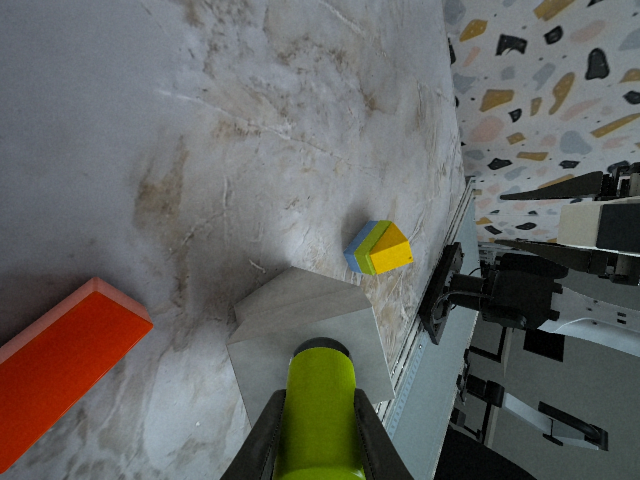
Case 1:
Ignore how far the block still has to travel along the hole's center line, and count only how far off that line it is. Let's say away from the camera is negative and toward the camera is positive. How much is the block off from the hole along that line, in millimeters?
+7.1 mm
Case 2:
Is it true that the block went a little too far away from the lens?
No
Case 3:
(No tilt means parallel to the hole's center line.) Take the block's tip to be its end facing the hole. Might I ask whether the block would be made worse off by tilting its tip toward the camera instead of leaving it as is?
Yes
